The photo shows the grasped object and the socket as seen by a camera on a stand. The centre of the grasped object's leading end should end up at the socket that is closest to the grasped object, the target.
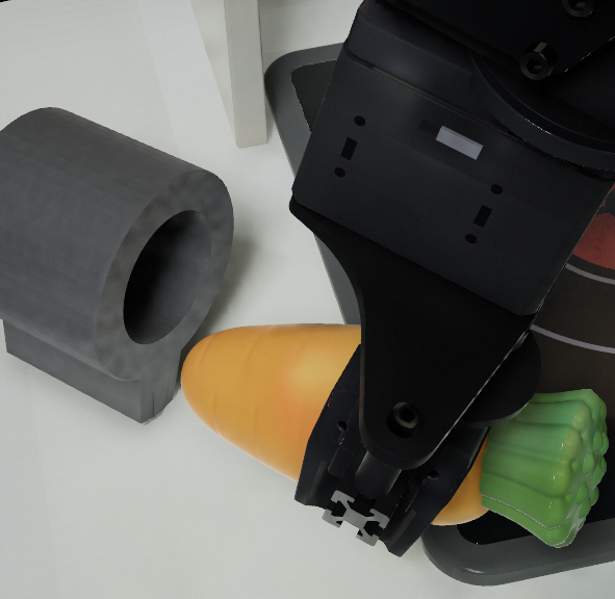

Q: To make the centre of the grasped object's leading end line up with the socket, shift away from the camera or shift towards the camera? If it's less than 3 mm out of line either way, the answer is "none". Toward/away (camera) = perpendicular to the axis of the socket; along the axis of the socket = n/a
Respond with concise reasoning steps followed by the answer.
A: Leading end at [187, 368], socket at [168, 278]
Gap along the axis ≈ 18.0 mm
Pushed straight in, it lands at [122, 335]
Its miss has a component of 15.8 px towards the camera
Scale that way ≈ 2.18 px/mm
Offset = 15.8 / 2.18 = 7.2 mm
Answer: Away

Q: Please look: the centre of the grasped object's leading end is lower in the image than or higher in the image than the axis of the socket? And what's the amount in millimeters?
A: Lower, 16.2 mm

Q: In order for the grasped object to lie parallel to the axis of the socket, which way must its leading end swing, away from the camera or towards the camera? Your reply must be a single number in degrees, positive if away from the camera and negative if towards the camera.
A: 1

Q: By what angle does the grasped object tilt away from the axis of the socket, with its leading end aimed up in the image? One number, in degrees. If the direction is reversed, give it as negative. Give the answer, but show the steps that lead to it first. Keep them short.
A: Leading end at [187, 368]
50 mm back along its center line: [402, 425]
If it were straight, that would be at [384, 468]
The difference has a component of 46.3 px up in the image
At about 4.95 px/mm, that's 46.3 / 4.95 = 9.4 mm
Its back end leans asin(9.4 / 50) = 11° that way, so its leading end points down in the image
Answer: -11

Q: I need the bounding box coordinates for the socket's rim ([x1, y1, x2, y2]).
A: [123, 210, 211, 344]

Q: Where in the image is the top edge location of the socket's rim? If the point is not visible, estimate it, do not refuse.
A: [200, 213]
